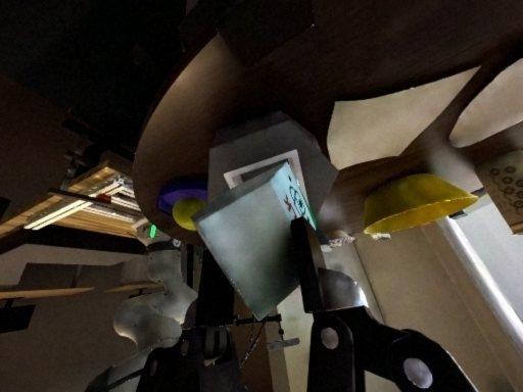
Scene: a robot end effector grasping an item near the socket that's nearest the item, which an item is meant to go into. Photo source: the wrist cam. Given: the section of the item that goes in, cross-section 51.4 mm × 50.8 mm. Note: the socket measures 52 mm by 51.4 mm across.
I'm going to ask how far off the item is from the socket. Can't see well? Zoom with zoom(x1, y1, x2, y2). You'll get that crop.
zoom(150, 50, 410, 310)
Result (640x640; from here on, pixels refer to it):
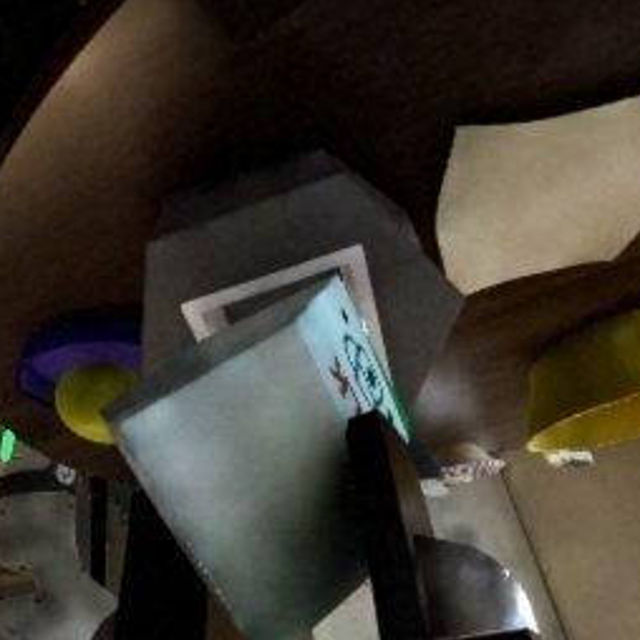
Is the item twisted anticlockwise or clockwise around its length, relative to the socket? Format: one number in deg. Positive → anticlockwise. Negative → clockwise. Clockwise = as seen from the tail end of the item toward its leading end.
+12
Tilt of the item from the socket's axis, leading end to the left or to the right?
right
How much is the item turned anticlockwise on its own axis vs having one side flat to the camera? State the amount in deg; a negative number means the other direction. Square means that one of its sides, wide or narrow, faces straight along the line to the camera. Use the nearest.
-35
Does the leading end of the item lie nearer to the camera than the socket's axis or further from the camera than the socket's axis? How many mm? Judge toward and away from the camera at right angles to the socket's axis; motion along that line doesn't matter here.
0.8 mm nearer
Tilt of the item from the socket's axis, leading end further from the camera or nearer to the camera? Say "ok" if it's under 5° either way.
further
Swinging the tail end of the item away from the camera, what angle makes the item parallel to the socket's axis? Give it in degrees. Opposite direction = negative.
+17
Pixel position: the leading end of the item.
[302, 379]
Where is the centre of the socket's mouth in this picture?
[295, 351]
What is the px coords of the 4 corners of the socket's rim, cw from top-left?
[197, 313], [349, 262], [379, 385], [251, 423]
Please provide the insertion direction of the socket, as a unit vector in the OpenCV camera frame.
[-0.08, -0.56, 0.83]
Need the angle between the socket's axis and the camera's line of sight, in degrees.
34
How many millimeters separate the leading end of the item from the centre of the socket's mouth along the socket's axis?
17.4 mm
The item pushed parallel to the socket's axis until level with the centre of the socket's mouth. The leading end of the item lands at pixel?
[296, 349]
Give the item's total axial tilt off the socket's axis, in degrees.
24
